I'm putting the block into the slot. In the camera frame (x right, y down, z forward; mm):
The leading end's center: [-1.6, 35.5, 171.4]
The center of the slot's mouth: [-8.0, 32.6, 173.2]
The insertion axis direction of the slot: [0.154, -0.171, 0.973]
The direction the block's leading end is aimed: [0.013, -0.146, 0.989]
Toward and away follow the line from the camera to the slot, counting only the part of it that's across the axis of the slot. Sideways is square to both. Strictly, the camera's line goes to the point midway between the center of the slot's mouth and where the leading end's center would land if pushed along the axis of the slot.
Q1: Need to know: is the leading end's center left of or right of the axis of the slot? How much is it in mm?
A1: 7.1 mm right
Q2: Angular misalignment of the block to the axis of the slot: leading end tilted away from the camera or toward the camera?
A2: away
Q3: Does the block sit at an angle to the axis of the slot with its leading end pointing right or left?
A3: left
